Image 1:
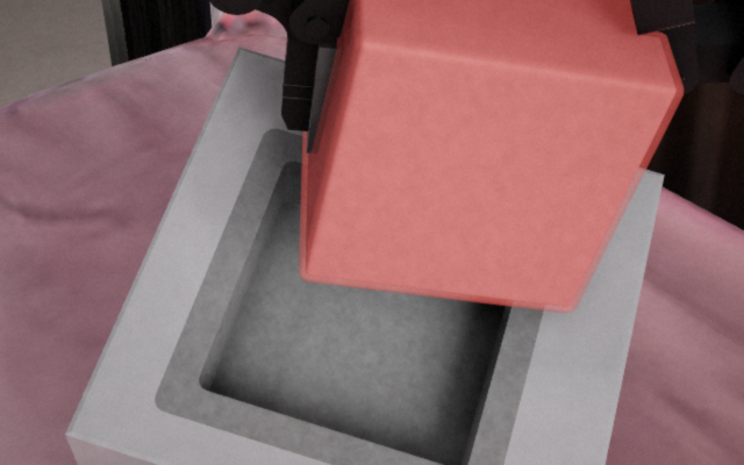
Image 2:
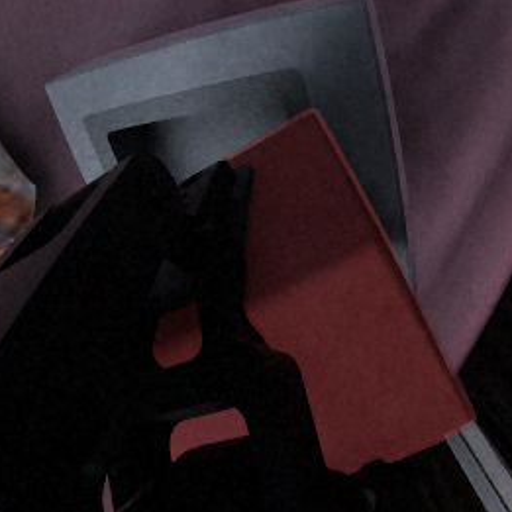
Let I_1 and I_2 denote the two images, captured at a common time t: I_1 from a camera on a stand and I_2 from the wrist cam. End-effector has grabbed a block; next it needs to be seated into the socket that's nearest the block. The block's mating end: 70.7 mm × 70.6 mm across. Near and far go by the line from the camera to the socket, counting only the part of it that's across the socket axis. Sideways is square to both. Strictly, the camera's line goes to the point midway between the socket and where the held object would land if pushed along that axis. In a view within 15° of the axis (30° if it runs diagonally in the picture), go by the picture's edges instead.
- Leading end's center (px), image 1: (431, 202)
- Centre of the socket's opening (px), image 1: (371, 306)
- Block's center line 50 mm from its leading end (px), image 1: (482, 48)
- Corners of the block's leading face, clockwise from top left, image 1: (303, 100), (541, 136), (577, 317), (297, 283)
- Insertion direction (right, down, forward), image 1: [-0.09, 0.47, 0.88]
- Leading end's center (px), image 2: (270, 243)
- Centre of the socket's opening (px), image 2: (215, 203)
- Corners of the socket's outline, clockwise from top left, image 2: (105, 132), (281, 96), (327, 272), (169, 278)
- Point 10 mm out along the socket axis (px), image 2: (205, 217)
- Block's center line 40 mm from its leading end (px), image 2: (281, 327)
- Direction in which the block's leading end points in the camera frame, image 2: [-0.06, -0.45, 0.89]
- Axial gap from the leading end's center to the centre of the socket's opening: 18.5 mm
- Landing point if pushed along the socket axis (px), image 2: (283, 213)
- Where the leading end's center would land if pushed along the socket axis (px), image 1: (422, 235)

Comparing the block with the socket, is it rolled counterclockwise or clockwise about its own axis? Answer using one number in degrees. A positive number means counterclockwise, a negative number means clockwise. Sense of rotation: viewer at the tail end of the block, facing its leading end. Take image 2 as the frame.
+15

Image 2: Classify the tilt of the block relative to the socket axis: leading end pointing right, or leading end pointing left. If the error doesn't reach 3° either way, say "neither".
Left

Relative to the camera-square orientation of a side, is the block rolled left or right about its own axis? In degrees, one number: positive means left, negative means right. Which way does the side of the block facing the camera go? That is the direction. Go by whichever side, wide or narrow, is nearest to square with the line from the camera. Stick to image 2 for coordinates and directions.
+24

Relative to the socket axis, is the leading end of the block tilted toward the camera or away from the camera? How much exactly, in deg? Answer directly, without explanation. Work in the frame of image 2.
Away, 11°

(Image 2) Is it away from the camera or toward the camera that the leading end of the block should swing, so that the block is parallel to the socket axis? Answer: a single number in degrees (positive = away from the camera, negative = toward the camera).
-11

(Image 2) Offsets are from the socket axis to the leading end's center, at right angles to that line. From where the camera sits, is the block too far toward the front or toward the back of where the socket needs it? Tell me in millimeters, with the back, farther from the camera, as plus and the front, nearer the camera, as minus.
-10.8 mm

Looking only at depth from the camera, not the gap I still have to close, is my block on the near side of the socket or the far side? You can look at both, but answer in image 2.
It's on the near side.

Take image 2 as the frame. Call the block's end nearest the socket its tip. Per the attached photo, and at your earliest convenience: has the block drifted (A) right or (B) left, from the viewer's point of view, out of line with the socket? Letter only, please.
A

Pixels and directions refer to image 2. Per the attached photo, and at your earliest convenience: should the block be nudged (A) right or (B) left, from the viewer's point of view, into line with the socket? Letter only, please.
B

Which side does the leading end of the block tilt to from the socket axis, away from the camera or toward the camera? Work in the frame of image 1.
Toward

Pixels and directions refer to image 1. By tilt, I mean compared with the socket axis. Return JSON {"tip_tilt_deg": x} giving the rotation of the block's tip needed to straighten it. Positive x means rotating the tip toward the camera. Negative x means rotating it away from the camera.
{"tip_tilt_deg": -18}

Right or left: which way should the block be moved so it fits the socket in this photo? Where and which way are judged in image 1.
left
